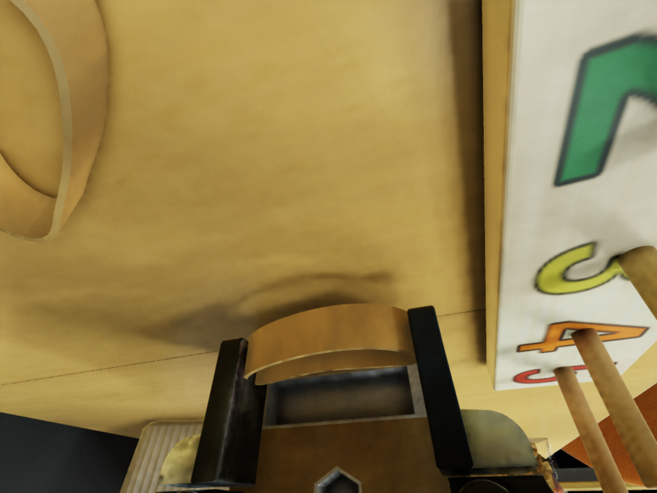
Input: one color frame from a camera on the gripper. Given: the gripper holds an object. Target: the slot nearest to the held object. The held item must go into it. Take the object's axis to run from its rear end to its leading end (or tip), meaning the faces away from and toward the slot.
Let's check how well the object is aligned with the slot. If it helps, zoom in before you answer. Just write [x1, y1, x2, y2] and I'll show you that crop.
[230, 143, 580, 493]
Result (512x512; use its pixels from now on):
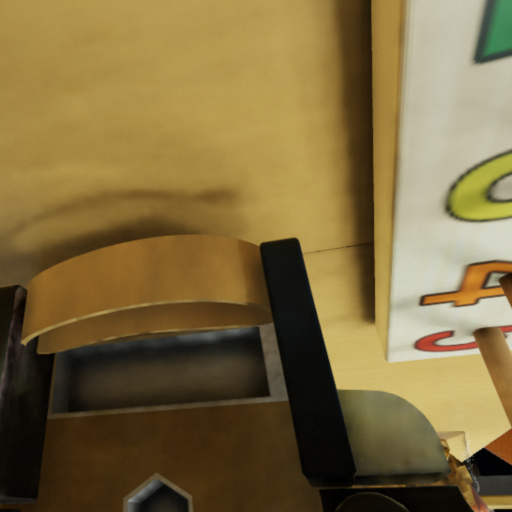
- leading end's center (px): [149, 310]
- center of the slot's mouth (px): [154, 370]
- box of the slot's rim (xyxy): [51, 326, 270, 414]
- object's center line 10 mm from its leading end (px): [135, 292]
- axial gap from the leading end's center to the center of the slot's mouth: 33.2 mm
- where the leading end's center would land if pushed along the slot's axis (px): [185, 353]

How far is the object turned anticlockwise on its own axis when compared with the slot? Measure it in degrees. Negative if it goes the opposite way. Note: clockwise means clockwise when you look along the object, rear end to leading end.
+1.2

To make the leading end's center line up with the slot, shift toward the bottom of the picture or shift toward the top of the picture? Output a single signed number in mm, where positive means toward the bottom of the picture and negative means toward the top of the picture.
+3.8

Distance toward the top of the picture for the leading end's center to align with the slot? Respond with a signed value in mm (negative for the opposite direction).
-3.8
